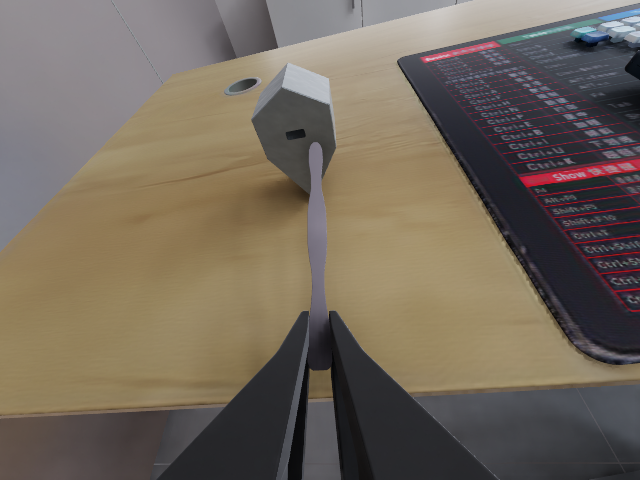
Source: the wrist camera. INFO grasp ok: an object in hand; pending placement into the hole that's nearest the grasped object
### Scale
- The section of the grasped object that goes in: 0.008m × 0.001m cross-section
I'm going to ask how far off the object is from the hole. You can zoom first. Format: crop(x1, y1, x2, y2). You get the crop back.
crop(280, 90, 380, 190)
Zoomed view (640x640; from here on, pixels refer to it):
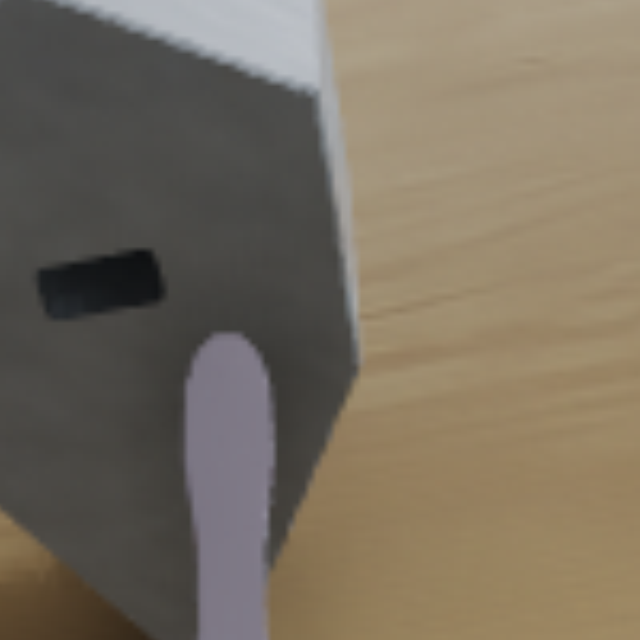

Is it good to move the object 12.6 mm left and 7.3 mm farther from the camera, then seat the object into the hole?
Not yet. Tilt the object's back end 3° left and 11° closer to the camera, pivoting on its leading end. Roll it 9° counterclockwise, as seen from its back end. Then make that move, and push it straight in.

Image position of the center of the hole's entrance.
(100, 285)

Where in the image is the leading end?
(226, 335)

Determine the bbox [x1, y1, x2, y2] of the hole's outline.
[31, 247, 167, 322]

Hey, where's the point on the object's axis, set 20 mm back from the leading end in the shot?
(229, 501)

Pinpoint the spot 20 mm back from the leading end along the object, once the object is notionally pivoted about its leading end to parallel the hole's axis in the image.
(222, 464)

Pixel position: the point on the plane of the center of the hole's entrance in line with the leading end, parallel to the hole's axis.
(229, 231)

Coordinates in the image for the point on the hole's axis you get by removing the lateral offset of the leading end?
(87, 390)
